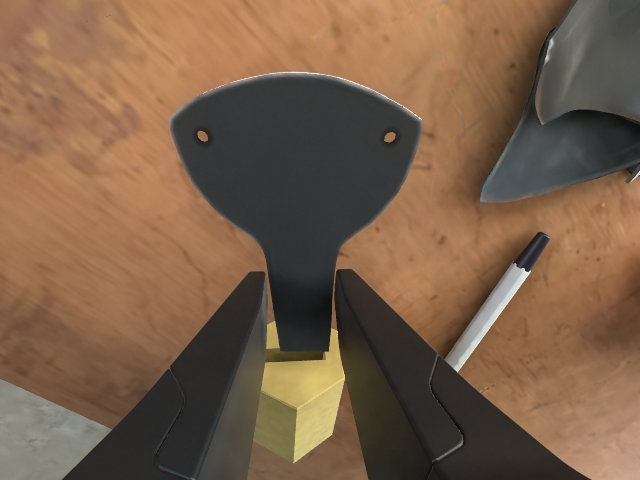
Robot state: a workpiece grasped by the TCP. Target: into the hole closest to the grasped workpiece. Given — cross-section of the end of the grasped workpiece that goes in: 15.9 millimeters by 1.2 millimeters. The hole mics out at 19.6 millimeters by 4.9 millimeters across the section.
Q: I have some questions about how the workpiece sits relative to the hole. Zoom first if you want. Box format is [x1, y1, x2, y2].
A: [150, 130, 450, 430]
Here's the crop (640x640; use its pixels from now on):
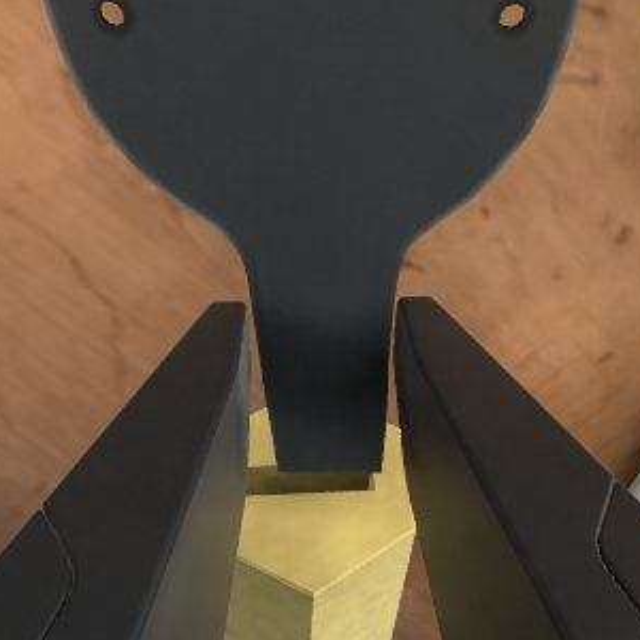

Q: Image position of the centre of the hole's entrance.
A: [308, 478]

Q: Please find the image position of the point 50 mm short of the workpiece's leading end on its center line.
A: [314, 133]

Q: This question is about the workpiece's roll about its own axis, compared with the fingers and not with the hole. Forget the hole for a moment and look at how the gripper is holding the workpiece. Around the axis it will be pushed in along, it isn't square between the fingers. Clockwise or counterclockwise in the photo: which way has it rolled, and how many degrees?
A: clockwise, 6 degrees

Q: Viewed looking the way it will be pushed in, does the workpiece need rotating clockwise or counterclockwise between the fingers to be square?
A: counterclockwise

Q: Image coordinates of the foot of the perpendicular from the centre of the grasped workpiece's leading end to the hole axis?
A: [310, 441]

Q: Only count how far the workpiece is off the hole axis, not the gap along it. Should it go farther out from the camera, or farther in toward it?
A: Farther out from the camera, 4 mm.

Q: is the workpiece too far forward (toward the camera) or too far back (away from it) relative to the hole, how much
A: too far forward, 4 mm

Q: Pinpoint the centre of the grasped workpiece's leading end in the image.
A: [330, 469]

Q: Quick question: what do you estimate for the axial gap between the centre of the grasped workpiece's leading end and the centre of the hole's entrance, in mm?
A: 9 mm

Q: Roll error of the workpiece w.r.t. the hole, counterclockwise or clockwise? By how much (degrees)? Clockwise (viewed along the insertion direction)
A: Clockwise, 6°

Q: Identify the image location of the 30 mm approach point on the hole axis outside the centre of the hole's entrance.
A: [315, 341]

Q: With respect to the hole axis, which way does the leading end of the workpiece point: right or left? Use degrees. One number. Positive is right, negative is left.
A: 5

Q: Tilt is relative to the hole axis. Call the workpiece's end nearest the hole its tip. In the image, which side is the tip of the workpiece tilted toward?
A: Right

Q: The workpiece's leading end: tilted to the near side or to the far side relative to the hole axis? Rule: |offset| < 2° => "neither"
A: Near side

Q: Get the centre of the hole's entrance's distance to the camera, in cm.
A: 11.6 cm
